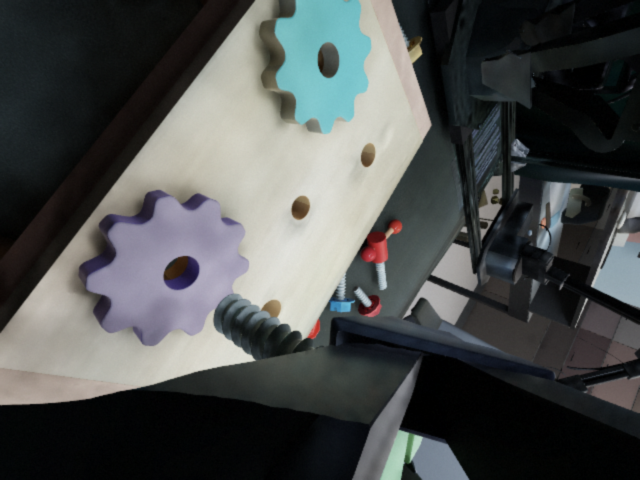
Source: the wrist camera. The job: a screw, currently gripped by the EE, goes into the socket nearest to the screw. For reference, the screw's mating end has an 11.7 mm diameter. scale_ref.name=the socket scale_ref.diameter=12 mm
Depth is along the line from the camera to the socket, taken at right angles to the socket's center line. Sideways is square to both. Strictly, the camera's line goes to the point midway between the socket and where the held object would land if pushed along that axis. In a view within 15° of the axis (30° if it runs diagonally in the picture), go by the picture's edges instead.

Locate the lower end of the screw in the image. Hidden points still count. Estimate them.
(227, 308)
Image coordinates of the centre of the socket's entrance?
(182, 273)
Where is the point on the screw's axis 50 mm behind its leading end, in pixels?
(374, 408)
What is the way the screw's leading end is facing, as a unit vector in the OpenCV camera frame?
[-0.76, -0.29, 0.58]
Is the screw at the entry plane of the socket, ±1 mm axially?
No
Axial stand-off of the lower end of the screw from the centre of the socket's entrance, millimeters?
24.4 mm
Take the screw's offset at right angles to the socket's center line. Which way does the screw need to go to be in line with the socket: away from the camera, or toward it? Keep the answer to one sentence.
It needs to go toward the camera.
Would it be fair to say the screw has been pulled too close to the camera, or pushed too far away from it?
pushed
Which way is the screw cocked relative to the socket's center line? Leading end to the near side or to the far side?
Near side
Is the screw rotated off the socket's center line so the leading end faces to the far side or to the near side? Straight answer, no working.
Near side
